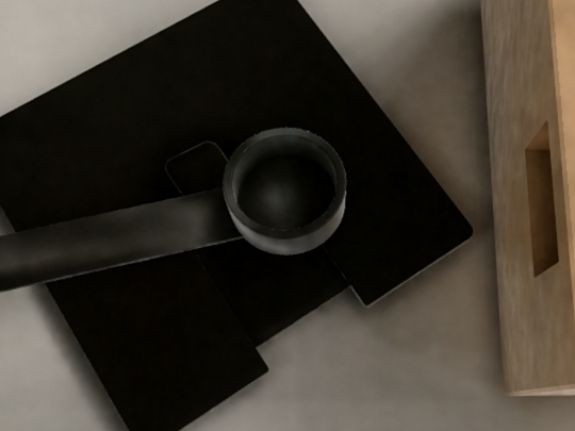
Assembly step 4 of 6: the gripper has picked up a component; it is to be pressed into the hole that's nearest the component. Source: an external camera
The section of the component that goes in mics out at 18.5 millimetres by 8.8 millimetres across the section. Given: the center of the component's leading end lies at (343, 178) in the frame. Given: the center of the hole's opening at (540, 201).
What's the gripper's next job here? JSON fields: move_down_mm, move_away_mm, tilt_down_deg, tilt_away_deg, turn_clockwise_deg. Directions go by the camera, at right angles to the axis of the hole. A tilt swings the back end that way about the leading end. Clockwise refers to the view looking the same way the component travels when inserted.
{"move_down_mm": 3.7, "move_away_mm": -0.9, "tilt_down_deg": -13, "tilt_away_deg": 5, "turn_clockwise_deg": 4}
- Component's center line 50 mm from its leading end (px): (27, 251)
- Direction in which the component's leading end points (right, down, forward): [0.97, -0.23, 0.10]
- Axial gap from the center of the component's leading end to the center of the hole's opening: 31.6 mm
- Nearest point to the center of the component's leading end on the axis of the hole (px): (344, 201)
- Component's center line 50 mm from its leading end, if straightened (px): (27, 179)
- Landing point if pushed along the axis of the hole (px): (539, 178)
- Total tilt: 14°
